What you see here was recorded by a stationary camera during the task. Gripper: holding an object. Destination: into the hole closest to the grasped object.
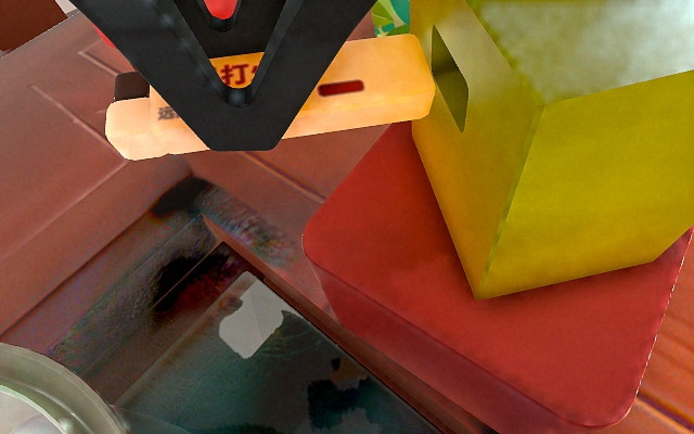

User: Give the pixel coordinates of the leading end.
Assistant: (424, 74)

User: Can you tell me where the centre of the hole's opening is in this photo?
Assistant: (447, 78)

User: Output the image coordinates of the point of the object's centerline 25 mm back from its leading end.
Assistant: (322, 88)

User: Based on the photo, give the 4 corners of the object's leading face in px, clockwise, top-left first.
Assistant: (418, 30), (439, 90), (430, 118), (411, 61)

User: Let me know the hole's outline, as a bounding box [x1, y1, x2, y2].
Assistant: [430, 21, 469, 137]

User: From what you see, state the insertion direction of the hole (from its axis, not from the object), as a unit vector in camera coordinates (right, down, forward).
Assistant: [0.97, -0.23, -0.03]

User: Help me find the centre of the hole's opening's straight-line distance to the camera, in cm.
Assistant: 8.9 cm

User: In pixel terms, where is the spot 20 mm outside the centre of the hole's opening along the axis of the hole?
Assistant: (353, 101)

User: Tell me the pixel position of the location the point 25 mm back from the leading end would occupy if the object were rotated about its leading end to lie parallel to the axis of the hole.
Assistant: (324, 99)

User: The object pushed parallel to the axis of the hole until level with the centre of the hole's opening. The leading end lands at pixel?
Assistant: (428, 73)

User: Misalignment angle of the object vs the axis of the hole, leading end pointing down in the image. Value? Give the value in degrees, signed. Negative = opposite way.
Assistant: 5.4

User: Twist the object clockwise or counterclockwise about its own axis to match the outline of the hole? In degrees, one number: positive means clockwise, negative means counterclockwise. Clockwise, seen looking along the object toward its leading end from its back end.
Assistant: -10.3

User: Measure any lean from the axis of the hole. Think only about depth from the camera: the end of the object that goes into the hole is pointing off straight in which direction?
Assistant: Away from the camera

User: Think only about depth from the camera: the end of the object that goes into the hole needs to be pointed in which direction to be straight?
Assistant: Toward the camera

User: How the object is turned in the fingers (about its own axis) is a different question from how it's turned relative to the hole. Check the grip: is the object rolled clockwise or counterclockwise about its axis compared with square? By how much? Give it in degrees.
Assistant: 10.7 degrees clockwise

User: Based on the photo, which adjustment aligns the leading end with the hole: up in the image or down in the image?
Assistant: Down

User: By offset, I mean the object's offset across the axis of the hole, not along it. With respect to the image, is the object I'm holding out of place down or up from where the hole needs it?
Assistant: up

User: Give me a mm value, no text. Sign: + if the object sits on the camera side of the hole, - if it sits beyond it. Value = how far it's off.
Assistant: -14.9
